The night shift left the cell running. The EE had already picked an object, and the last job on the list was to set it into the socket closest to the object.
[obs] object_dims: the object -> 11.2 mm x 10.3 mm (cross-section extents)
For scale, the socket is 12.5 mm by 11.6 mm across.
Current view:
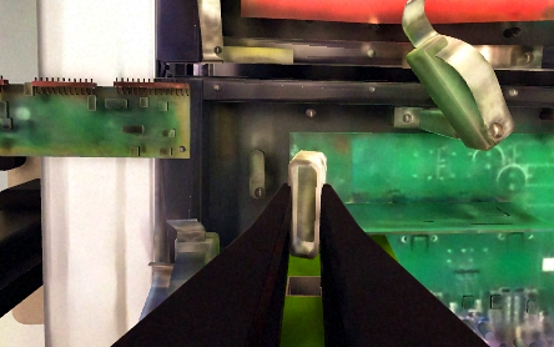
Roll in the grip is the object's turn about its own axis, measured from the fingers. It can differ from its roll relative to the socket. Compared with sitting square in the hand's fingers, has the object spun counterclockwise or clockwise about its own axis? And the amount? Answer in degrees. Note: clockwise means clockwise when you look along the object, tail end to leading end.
clockwise, 13°
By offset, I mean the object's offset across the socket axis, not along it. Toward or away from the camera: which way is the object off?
Toward the camera
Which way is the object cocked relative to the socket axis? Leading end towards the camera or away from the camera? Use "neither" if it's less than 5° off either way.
away
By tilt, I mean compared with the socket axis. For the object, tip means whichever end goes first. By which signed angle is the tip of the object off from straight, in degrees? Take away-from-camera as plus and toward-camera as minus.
+9°
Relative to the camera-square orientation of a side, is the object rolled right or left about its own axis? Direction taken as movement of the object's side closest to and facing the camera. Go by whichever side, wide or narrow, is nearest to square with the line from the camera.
left
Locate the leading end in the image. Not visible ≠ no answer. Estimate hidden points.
[305, 249]
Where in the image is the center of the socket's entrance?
[305, 285]
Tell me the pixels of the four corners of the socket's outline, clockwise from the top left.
[289, 276], [321, 277], [322, 295], [287, 295]
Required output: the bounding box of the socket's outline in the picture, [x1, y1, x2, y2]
[287, 276, 322, 295]
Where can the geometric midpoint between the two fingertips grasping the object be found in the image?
[306, 197]
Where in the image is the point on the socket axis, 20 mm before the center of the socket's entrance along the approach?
[306, 233]
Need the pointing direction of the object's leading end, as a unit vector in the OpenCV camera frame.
[-0.04, 0.98, 0.20]
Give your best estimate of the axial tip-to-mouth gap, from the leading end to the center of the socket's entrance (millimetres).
16.3 mm
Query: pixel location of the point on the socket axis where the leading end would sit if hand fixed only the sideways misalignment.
[306, 243]
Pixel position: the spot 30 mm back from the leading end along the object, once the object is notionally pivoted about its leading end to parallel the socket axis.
[307, 167]
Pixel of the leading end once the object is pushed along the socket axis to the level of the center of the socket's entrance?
[304, 292]
